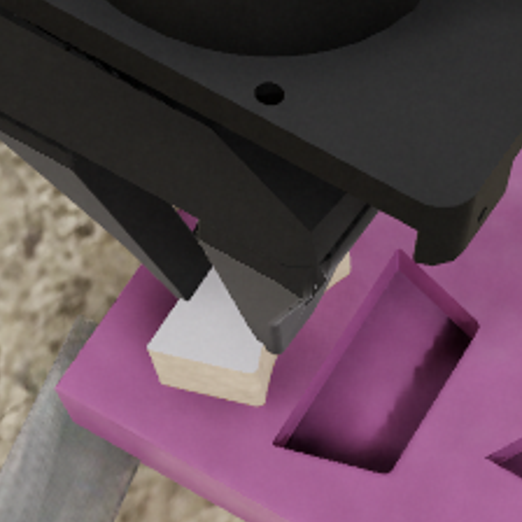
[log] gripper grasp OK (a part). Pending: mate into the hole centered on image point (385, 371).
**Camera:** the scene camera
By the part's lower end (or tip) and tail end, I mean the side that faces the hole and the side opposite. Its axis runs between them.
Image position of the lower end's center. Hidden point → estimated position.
(265, 314)
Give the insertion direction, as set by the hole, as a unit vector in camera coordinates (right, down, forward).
[-0.07, 0.25, 0.96]
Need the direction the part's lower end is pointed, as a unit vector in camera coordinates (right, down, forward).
[-0.06, 0.27, 0.96]
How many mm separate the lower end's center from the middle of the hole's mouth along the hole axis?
1.0 mm
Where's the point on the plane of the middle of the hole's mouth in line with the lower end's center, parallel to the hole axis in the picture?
(265, 316)
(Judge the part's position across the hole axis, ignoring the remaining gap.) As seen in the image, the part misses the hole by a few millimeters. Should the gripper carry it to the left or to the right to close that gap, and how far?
To the right, 24.0 mm
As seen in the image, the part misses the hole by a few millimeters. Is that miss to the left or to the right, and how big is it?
To the left, 24.0 mm
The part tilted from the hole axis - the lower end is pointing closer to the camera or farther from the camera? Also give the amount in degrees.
Closer, 1°
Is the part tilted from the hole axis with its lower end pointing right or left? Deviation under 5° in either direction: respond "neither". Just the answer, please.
neither
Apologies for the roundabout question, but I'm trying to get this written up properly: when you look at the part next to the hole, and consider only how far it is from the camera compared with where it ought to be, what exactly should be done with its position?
Move it closer to the camera
